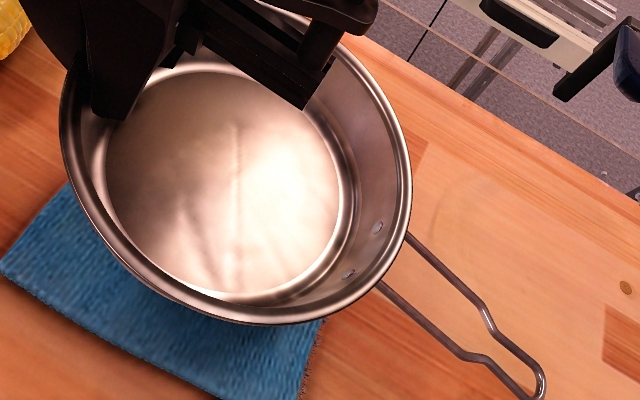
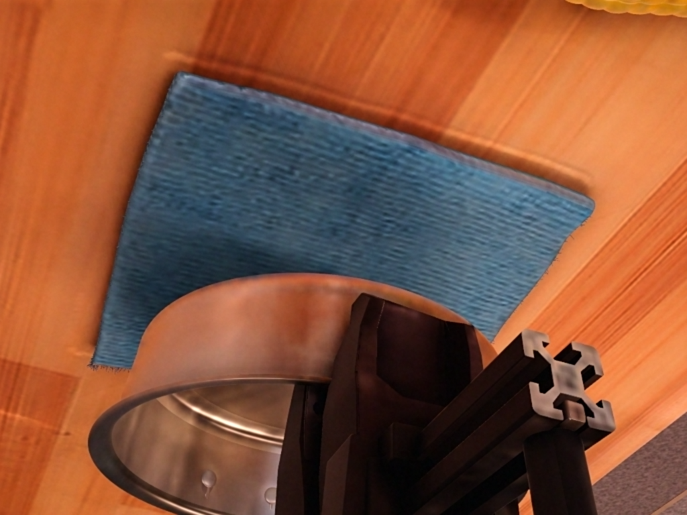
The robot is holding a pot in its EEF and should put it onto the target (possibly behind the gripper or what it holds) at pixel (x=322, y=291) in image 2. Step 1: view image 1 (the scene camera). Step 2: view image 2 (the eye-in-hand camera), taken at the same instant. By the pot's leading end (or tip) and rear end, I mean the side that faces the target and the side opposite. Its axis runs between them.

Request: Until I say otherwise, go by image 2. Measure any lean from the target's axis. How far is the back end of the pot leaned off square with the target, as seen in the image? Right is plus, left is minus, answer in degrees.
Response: -6°
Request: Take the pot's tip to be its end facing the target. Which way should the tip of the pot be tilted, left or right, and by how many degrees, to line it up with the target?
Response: Left, 6 degrees
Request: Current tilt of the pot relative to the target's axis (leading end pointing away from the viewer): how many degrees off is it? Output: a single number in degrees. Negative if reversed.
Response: -11
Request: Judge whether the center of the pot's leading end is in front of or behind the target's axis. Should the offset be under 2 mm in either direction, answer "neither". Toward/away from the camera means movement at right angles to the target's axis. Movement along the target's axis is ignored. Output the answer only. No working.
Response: neither
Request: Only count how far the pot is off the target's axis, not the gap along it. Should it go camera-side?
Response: Yes.
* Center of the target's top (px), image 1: (224, 212)
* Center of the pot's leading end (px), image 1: (236, 175)
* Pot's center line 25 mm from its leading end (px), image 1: (263, 140)
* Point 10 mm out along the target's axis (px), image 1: (226, 199)
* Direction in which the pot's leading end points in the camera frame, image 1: [-0.47, 0.35, 0.81]
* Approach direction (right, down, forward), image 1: [-0.29, 0.48, 0.83]
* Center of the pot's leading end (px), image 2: (322, 368)
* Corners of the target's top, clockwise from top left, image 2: (154, 61), (603, 203), (426, 434), (88, 365)
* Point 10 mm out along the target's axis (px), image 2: (322, 317)
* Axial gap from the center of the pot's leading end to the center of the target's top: 26.9 mm
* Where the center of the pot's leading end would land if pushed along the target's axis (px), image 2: (322, 294)
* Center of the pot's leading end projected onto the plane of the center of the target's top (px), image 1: (226, 212)
